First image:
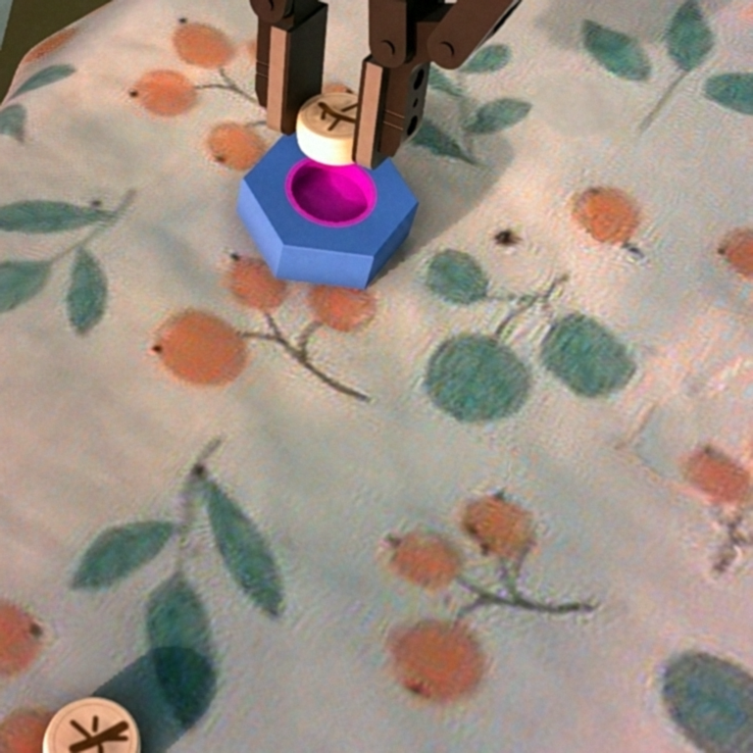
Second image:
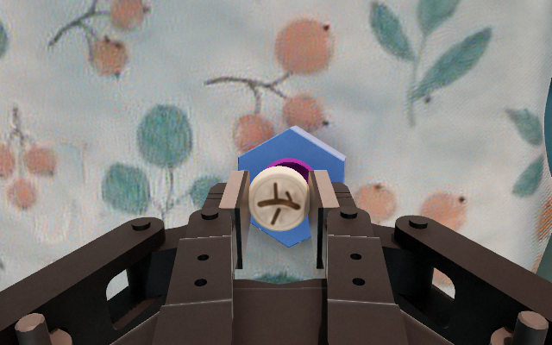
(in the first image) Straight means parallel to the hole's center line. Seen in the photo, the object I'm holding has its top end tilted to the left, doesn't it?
Yes
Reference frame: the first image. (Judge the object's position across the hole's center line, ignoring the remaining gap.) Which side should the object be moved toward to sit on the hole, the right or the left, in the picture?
right
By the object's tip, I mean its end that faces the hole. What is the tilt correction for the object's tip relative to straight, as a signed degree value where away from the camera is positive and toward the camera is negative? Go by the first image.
+8.6°
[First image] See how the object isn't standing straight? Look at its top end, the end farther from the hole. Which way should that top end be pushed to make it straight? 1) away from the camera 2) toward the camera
2
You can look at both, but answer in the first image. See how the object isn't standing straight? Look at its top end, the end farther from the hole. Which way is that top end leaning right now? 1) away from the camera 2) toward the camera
1
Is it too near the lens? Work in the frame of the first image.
Yes
